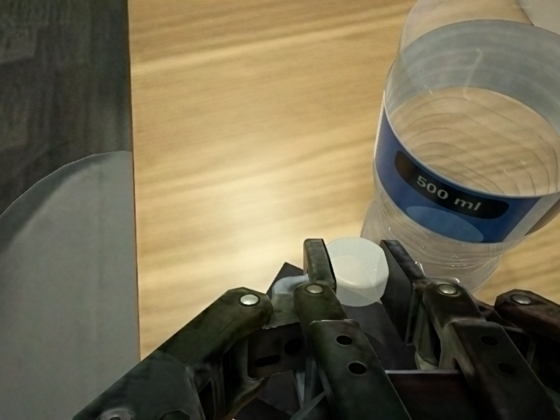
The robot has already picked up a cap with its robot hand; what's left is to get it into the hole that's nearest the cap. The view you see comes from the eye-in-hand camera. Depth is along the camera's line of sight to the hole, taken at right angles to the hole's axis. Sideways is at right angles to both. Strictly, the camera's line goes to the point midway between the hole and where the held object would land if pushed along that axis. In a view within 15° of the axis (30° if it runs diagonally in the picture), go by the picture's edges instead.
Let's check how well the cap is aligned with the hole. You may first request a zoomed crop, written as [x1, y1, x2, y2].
[200, 160, 460, 420]
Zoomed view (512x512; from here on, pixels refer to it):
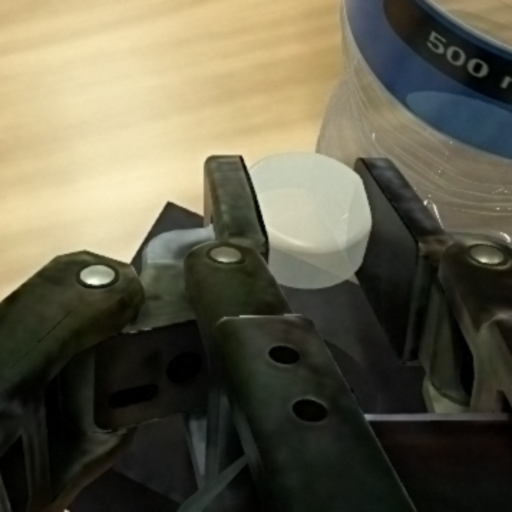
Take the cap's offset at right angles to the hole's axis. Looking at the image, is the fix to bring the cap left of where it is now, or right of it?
The fix is to bring it right.
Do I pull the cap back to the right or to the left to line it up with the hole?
right
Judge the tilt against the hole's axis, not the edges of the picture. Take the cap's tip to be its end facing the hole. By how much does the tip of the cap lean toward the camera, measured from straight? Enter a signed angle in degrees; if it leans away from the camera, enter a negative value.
-12.8°
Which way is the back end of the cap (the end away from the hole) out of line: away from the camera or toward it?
Toward it
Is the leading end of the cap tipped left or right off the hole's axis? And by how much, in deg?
Right, 8.3°
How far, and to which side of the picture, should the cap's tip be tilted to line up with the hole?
8.3° to the left
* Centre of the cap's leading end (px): (298, 235)
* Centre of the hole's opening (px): (317, 382)
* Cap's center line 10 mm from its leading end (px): (305, 199)
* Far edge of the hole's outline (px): (334, 344)
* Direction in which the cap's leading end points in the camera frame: [-0.02, 0.77, 0.64]
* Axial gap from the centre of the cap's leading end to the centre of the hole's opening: 33.9 mm
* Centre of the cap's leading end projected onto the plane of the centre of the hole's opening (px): (245, 354)
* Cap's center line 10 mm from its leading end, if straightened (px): (317, 195)
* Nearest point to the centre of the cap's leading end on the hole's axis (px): (379, 265)
